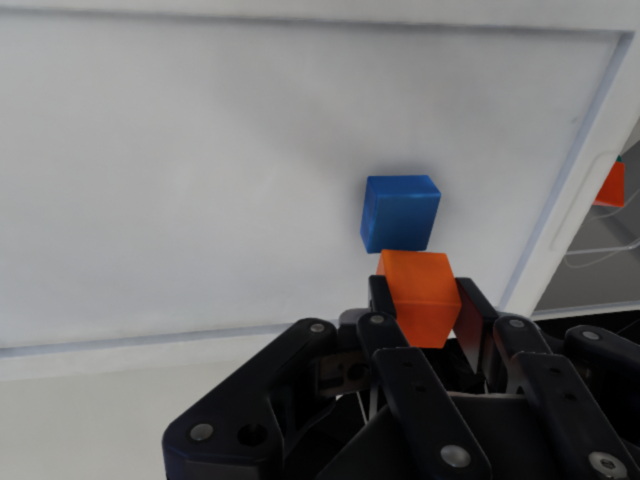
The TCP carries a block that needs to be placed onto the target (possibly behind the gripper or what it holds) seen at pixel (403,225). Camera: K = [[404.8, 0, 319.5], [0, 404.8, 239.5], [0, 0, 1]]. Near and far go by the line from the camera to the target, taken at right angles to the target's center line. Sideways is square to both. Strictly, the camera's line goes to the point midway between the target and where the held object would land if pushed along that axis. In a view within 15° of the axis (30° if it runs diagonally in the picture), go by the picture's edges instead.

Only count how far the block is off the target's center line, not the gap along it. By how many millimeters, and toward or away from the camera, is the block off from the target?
18 mm away from the camera.
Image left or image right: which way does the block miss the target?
Image left
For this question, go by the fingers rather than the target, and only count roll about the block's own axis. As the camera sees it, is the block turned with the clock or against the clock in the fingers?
with
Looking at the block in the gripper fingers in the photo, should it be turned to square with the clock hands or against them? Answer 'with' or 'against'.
against
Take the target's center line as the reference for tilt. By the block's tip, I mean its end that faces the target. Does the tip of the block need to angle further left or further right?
Further left
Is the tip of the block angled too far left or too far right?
Too far right
